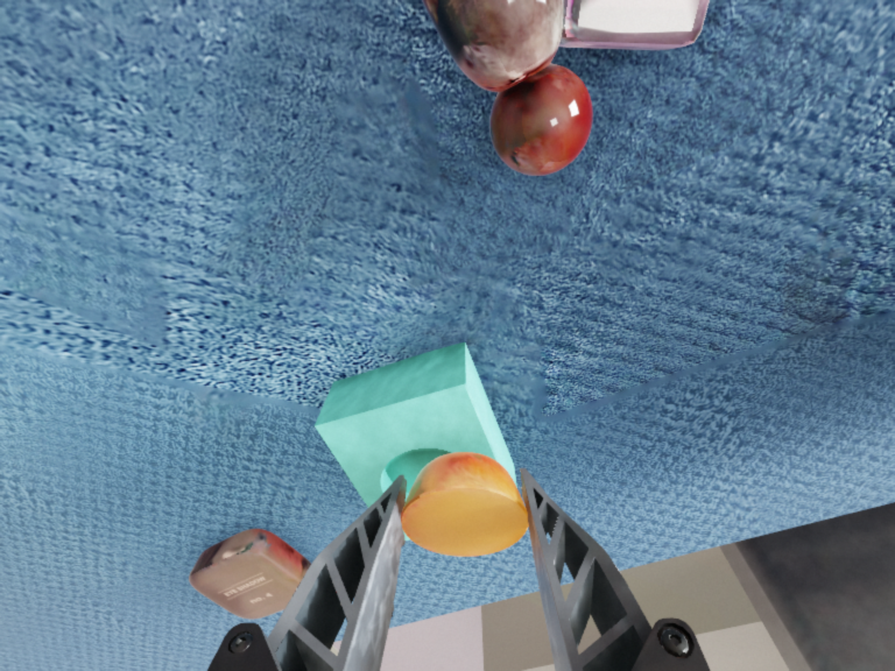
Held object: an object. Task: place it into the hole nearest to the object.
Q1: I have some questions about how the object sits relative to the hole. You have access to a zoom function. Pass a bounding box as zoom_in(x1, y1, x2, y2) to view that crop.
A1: zoom_in(290, 300, 630, 640)
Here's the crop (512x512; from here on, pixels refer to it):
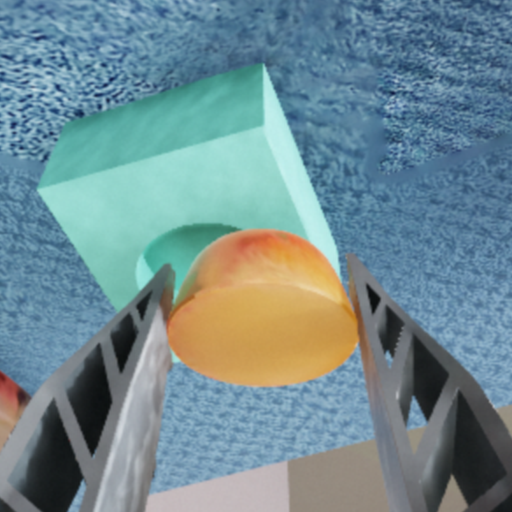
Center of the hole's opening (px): (210, 278)
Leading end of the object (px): (261, 269)
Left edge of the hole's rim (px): (135, 275)
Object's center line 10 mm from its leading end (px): (261, 310)
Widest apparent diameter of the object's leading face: 138 px
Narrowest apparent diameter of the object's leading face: 83 px
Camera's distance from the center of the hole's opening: 18.0 cm
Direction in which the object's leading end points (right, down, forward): [0.02, -0.60, 0.80]
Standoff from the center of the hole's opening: 13 mm
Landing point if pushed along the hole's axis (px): (261, 226)
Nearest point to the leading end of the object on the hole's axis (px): (206, 323)
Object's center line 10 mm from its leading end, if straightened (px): (261, 306)

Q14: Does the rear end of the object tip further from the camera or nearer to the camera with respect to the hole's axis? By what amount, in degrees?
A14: 7° further

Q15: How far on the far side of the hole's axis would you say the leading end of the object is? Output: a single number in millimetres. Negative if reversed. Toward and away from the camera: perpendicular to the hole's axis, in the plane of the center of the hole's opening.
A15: -19

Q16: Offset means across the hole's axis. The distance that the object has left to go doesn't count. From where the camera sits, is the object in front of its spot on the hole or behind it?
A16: in front
